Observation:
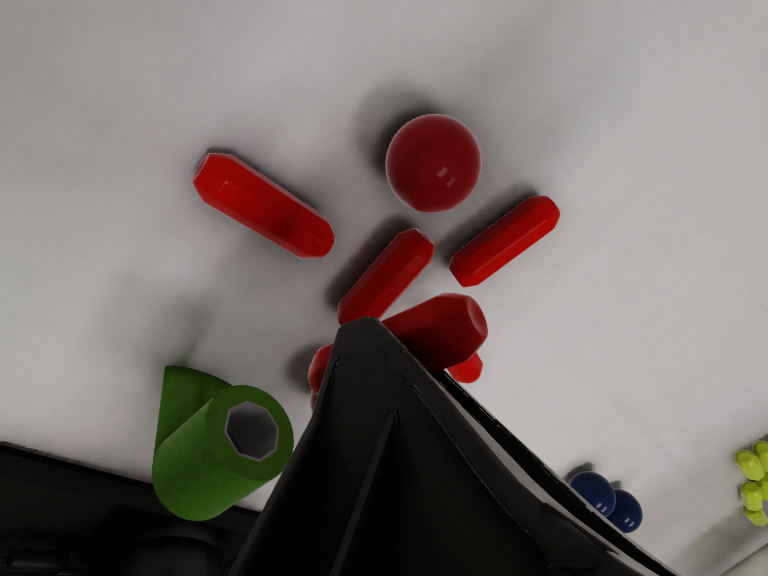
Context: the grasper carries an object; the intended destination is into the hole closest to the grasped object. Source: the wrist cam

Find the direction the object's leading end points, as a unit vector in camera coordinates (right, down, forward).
[-0.79, 0.39, 0.48]

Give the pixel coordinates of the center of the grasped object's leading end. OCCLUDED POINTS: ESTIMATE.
(321, 380)

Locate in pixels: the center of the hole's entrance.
(252, 430)

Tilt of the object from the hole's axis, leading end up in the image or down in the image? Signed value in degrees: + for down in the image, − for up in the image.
-11.8

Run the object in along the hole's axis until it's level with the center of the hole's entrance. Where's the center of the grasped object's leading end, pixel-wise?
(254, 431)

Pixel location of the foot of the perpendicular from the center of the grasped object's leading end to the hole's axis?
(319, 378)

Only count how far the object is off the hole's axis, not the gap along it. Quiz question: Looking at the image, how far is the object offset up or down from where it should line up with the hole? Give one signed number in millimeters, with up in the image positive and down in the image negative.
-0.7 mm

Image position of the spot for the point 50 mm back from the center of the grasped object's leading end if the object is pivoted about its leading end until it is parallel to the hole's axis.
(449, 282)

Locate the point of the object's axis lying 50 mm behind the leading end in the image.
(470, 319)
